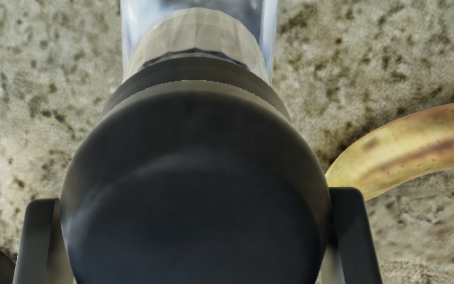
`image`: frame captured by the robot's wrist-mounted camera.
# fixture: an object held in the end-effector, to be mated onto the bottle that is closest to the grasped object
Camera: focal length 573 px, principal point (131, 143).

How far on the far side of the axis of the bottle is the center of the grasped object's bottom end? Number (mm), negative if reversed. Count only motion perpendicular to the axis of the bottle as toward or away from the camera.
-2.9
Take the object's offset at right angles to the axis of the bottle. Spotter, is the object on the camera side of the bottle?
Yes
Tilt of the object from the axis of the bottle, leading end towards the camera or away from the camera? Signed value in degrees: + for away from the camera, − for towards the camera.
1
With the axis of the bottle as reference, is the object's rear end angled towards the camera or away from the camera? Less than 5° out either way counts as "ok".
ok
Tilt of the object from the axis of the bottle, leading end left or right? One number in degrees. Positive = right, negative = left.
-1
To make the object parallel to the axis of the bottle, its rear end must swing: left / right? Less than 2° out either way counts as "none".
none
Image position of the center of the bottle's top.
(192, 127)
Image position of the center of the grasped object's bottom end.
(193, 151)
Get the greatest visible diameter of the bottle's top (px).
159 px
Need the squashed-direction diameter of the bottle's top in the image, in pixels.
141 px
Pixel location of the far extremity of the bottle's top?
(189, 194)
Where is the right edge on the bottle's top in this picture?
(274, 131)
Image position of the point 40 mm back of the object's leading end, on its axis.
(191, 257)
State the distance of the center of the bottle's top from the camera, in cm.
15.6 cm
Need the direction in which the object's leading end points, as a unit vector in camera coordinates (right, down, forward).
[0.10, -0.46, 0.88]
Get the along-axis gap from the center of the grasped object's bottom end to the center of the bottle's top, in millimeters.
18.2 mm
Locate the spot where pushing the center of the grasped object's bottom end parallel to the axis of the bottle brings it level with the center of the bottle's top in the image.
(194, 118)
